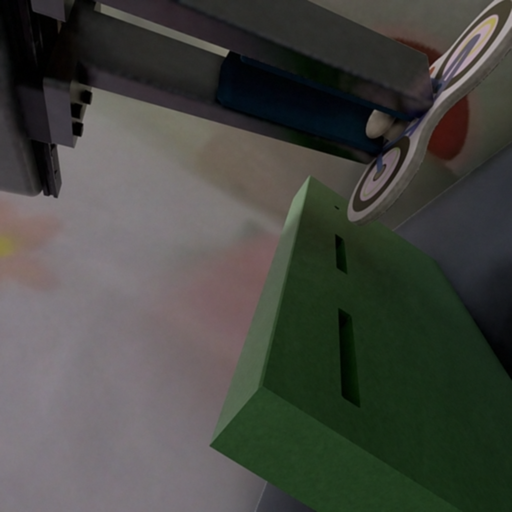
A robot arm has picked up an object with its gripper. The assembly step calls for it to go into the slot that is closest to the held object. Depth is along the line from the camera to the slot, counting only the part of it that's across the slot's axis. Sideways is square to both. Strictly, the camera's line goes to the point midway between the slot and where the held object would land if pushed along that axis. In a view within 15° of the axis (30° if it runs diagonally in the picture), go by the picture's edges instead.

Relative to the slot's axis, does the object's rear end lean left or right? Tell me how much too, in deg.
1° left

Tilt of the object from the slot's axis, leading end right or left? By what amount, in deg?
1° right

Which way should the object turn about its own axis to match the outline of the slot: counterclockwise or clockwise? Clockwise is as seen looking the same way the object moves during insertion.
Clockwise

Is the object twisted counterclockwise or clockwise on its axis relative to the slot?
Counterclockwise
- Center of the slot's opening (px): (340, 252)
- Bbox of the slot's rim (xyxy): [335, 233, 347, 275]
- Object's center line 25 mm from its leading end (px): (404, 151)
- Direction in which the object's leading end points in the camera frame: [-0.51, 0.76, 0.39]
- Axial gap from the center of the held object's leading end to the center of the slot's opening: 1.03 cm
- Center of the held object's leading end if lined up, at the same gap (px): (360, 227)
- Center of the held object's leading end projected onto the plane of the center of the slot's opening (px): (331, 246)
